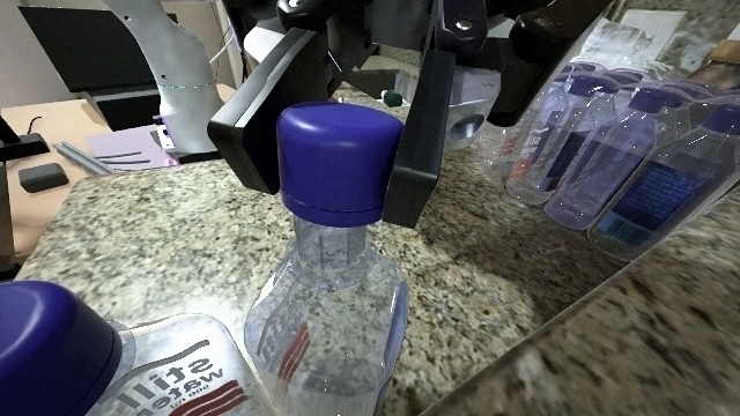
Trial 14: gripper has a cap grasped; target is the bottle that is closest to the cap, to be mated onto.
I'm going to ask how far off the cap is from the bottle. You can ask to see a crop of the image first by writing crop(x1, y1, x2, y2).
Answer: crop(220, 60, 490, 330)
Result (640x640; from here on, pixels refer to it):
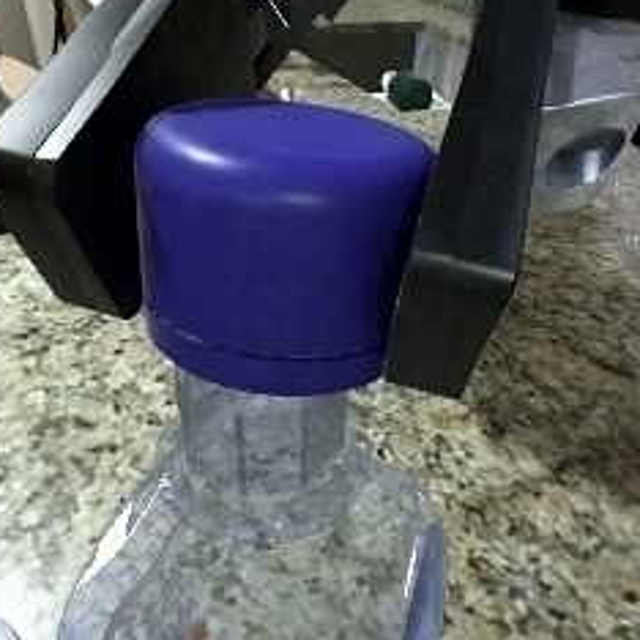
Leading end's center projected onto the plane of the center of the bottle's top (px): (284, 395)
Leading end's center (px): (283, 318)
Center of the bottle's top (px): (260, 354)
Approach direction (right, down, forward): [-0.07, 0.78, 0.62]
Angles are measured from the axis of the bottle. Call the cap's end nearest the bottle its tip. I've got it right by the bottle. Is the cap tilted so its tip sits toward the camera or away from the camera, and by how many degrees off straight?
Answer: Tip toward the camera, 5°
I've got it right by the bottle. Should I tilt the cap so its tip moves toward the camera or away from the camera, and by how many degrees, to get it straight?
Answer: Tip away from the camera, 5°
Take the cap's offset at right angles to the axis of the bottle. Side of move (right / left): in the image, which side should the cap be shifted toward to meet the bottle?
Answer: Left
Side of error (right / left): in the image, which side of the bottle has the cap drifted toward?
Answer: Right
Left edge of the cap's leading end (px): (146, 311)
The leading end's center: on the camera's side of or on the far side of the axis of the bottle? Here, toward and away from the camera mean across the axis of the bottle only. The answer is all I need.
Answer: Camera's side
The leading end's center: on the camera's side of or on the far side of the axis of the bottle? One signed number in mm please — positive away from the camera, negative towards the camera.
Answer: -8.2
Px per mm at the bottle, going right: 7.6
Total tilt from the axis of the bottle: 7°
